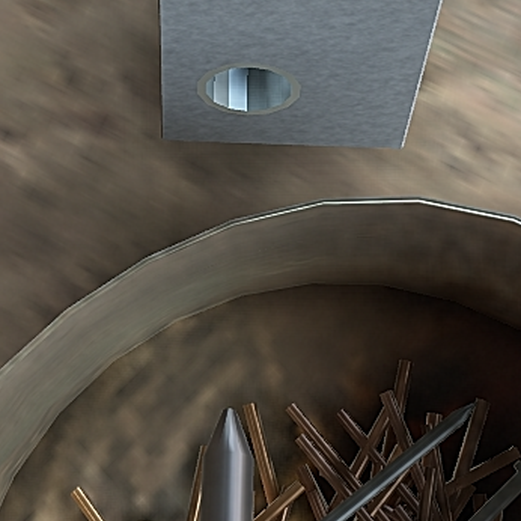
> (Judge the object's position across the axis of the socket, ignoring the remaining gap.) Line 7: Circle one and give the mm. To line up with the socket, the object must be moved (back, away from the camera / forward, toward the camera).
Forward, toward the camera, 5 mm

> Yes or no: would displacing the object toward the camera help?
Yes

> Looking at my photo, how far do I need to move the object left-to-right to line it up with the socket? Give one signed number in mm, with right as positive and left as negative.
+2 mm

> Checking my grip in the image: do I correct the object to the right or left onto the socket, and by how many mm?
Right, 2 mm
